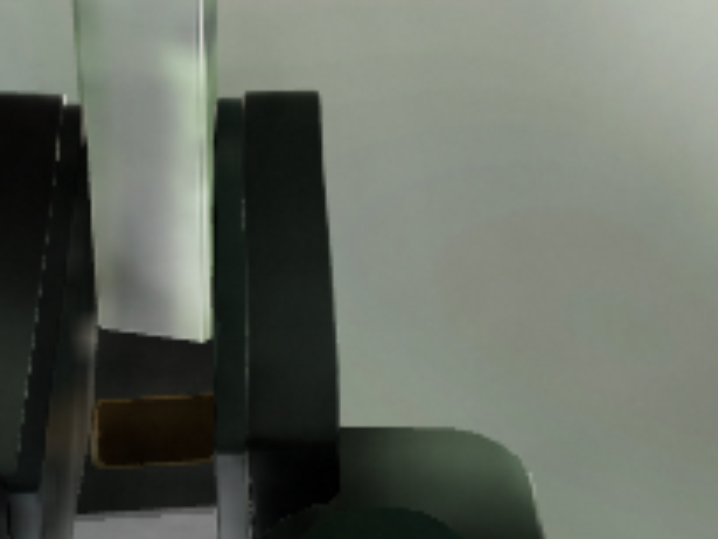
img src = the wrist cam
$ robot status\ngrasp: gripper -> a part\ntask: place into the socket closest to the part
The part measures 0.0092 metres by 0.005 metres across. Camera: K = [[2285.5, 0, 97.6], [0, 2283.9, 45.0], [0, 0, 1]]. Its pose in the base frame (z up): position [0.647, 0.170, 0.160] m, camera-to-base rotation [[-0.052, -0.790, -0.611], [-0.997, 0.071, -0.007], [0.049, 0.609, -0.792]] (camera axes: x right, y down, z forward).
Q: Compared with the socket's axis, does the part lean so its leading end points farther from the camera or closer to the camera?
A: farther
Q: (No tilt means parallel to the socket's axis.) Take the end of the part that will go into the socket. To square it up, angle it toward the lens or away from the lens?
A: Toward the lens
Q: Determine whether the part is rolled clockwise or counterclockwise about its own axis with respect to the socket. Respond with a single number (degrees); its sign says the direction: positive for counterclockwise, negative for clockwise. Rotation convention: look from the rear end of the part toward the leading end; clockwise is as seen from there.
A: -15
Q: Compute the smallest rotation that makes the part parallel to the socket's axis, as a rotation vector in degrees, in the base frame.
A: [0, 2, 0]
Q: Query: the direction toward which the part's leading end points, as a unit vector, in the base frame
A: [-1.00, 0.00, -0.03]
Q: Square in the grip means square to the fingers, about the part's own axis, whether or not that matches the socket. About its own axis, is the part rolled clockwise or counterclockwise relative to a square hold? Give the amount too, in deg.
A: clockwise, 11°
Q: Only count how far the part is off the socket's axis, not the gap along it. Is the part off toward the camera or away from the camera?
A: away from the camera
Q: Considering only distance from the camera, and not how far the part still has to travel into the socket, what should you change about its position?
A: Move it closer to the camera
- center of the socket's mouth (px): (166, 430)
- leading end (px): (158, 314)
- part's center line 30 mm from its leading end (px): (144, 3)
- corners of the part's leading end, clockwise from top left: (106, 283), (224, 298), (212, 346), (91, 330)
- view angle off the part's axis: 44°
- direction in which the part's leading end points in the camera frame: [0.05, 0.77, 0.63]
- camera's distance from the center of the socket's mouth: 18.0 cm
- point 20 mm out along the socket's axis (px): (156, 239)
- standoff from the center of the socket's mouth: 10.3 mm
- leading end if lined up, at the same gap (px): (161, 335)
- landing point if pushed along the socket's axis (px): (163, 408)
